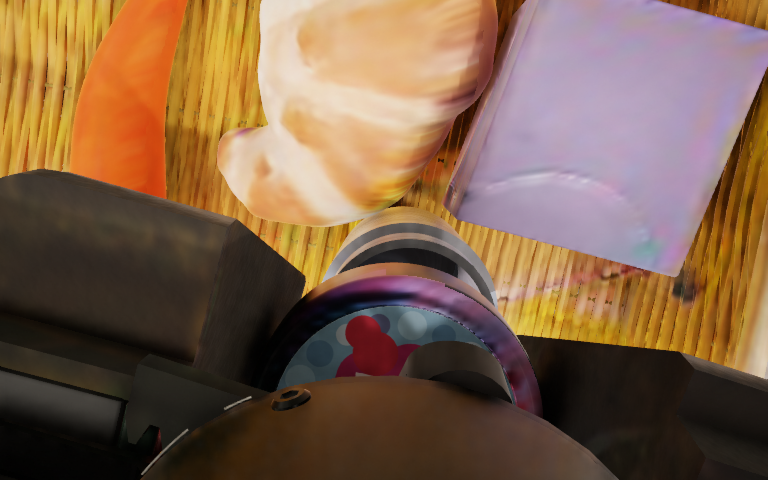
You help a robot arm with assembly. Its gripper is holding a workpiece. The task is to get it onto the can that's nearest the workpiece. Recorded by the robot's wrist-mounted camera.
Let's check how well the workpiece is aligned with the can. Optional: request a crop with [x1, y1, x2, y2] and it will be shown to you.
[220, 120, 580, 480]
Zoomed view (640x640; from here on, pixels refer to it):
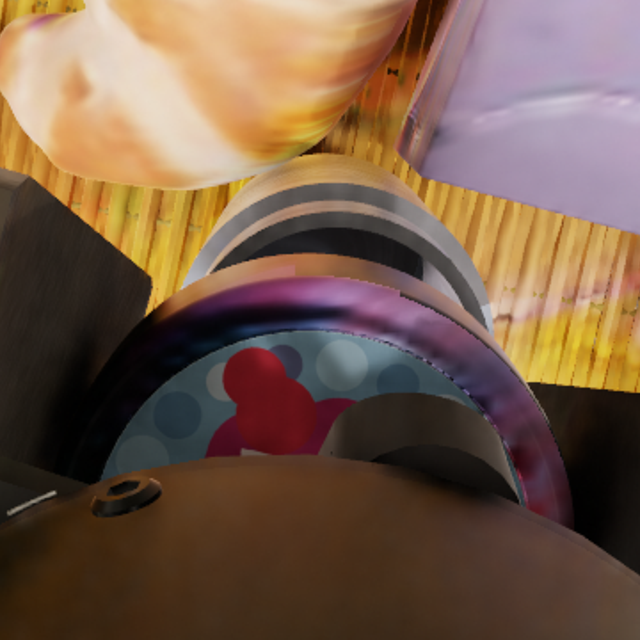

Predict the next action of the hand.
Move the workpiece 3.5 mm right and 5.4 mm up in the image. Then slide it straight on.
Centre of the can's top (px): (335, 367)
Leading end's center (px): (308, 487)
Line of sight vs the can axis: 14 degrees
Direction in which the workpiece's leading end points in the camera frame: [0.01, -0.10, 0.99]

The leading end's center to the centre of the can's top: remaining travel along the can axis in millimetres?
Hard to tell from nearly end-on: roughly 16 to 34 mm. A look from the side would settle it.
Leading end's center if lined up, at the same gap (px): (342, 437)
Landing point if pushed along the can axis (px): (307, 408)
